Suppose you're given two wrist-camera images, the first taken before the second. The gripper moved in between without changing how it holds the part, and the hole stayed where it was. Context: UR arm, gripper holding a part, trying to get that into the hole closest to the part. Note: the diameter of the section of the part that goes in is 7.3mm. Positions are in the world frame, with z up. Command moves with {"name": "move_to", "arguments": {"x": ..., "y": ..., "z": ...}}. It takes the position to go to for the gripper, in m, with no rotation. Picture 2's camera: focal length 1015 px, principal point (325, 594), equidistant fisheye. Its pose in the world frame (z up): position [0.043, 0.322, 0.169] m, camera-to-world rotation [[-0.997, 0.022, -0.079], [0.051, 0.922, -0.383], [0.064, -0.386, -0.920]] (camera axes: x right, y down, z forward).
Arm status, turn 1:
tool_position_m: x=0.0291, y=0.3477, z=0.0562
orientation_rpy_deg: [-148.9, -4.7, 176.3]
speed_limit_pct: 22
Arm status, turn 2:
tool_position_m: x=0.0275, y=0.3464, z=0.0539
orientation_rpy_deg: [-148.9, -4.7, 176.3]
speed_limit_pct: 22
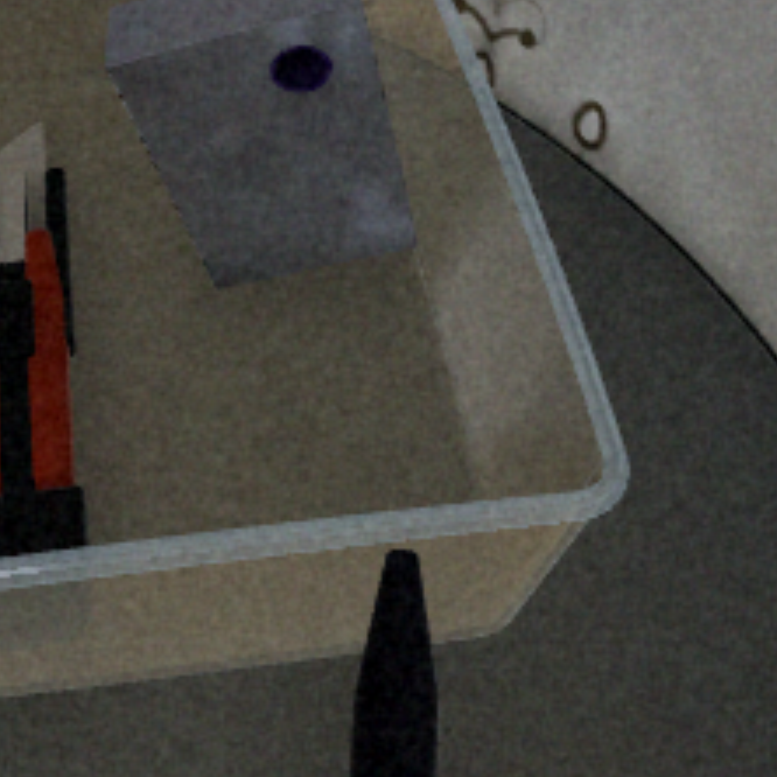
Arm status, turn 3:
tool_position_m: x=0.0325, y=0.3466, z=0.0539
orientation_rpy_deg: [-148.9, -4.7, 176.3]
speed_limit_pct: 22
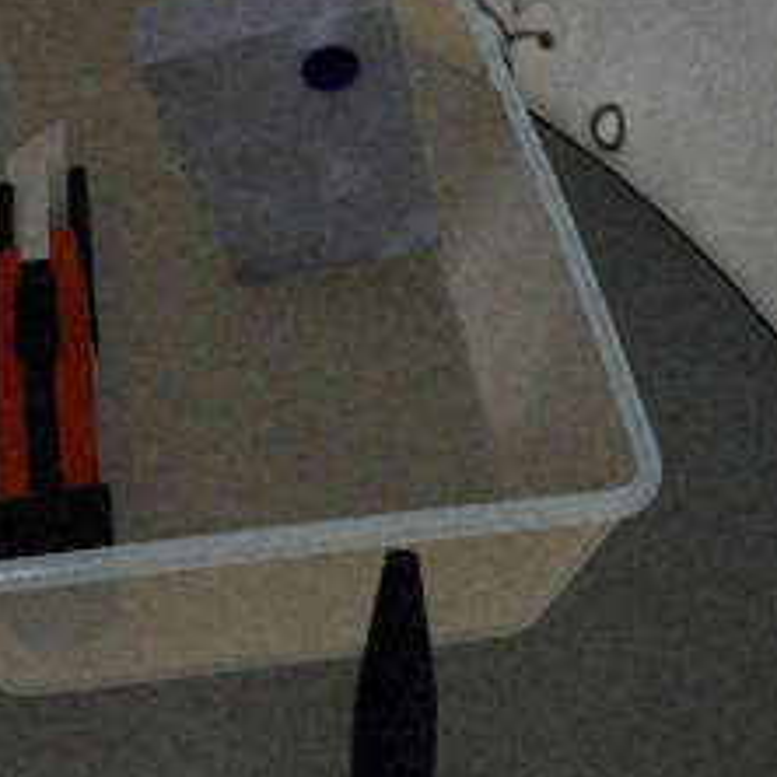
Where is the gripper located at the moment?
x=0.0325, y=0.3466, z=0.0539
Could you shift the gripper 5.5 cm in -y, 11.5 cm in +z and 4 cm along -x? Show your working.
Now at x=0.0325, y=0.3466, z=0.0539
Move by x=-0.0400, y=-0.0550, z=0.1150
x: 0.0325 - 0.0400 = -0.0075
y: 0.3466 - 0.0550 = 0.2916
z: 0.0539 + 0.1150 = 0.1689
Final answer: {"name": "move_to", "arguments": {"x": -0.0075, "y": 0.2916, "z": 0.1689}}
